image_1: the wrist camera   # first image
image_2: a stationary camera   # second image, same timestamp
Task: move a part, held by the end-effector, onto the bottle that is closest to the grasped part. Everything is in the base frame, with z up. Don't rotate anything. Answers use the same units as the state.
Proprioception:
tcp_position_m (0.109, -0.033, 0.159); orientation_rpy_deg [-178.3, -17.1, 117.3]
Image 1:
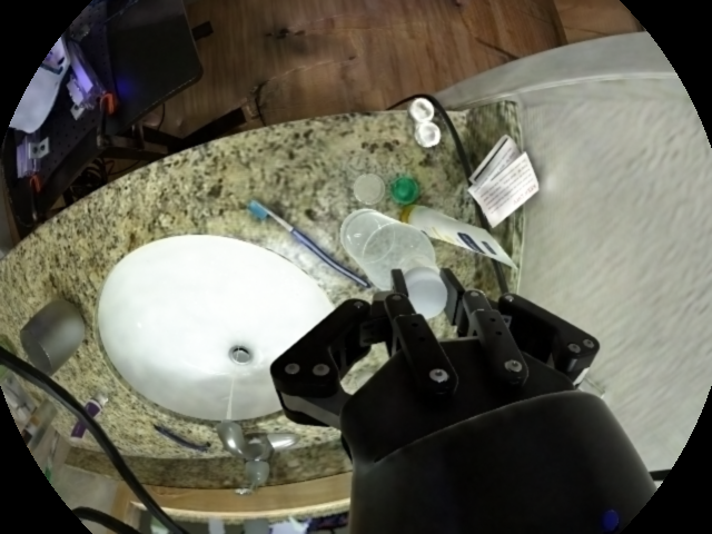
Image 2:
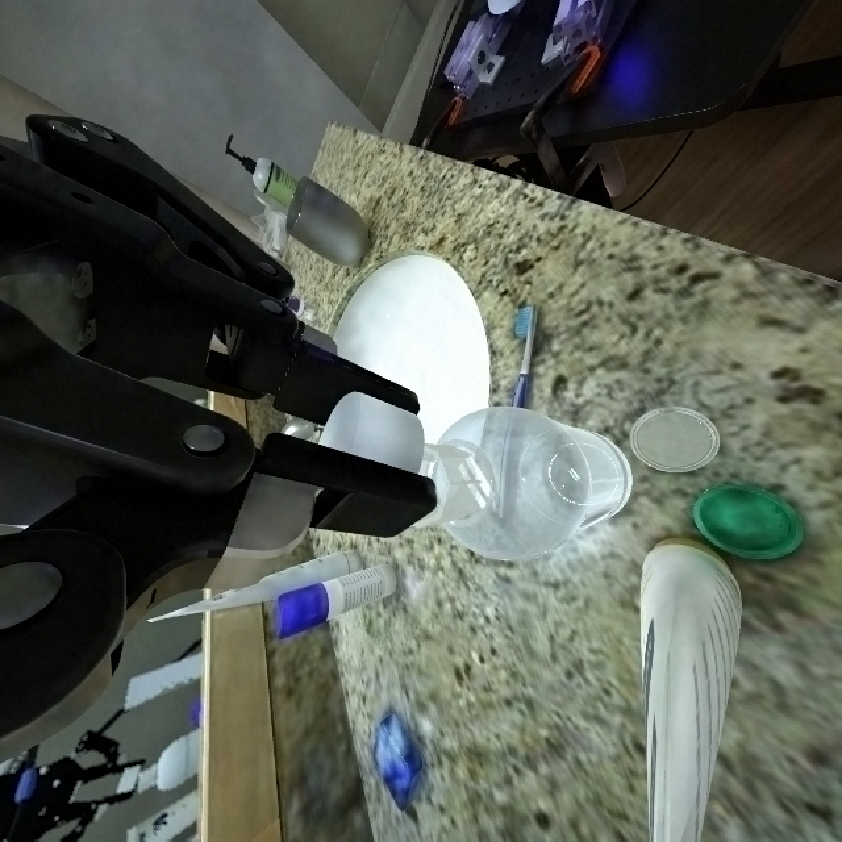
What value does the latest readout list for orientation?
[-178.3, -17.1, 117.3]
